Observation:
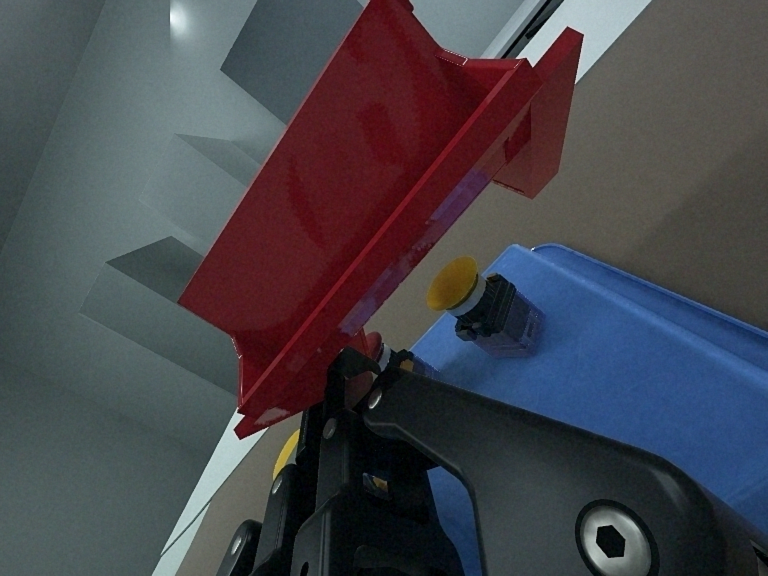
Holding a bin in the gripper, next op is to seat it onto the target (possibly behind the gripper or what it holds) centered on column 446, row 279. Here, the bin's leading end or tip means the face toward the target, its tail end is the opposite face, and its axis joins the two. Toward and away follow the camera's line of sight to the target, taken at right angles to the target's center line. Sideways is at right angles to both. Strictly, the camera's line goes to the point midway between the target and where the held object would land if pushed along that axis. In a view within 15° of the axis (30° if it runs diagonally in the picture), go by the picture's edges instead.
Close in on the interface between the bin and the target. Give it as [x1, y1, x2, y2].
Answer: [140, 40, 550, 450]
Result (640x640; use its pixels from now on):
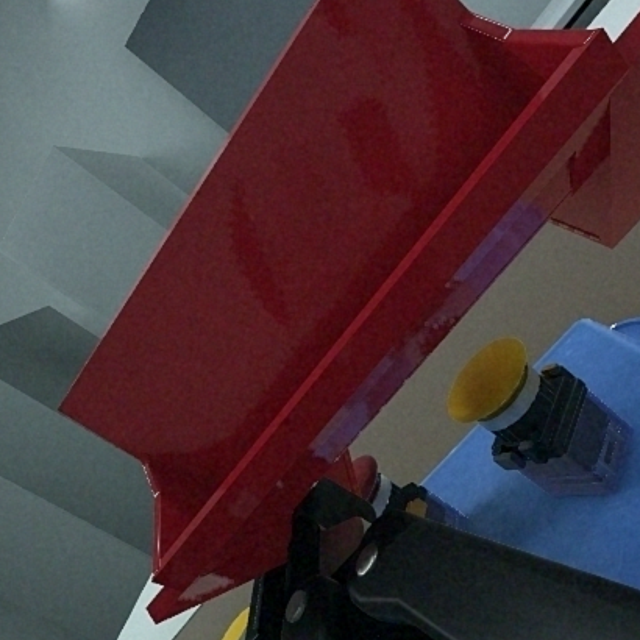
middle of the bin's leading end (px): [403, 296]
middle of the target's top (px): [477, 373]
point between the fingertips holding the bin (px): [320, 516]
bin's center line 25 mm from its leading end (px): [350, 255]
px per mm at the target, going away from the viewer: 1.0
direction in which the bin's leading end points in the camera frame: [0.74, 0.47, 0.47]

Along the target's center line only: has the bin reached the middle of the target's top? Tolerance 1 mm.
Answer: no
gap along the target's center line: 42.2 mm
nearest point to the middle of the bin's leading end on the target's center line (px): [395, 306]
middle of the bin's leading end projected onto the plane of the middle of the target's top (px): [485, 364]

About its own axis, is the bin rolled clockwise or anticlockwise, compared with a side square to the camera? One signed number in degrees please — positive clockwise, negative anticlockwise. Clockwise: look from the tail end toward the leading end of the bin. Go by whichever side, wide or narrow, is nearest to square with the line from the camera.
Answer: 6.1

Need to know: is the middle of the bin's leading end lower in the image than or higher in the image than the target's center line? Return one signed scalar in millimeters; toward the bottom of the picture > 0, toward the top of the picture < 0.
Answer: -4.9

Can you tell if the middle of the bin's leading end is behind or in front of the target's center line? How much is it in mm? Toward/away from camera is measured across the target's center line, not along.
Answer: 0.1 mm in front

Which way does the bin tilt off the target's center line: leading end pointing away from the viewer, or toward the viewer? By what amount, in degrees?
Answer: 12.7° away

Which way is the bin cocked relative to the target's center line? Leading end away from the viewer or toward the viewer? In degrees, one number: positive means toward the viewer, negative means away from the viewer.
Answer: -12.7

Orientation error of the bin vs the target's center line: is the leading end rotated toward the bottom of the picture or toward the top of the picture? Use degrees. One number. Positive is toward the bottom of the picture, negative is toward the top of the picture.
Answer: -1.7

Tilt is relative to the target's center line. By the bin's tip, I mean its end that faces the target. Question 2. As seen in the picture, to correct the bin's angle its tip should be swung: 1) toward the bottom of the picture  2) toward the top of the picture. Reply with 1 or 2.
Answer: 1
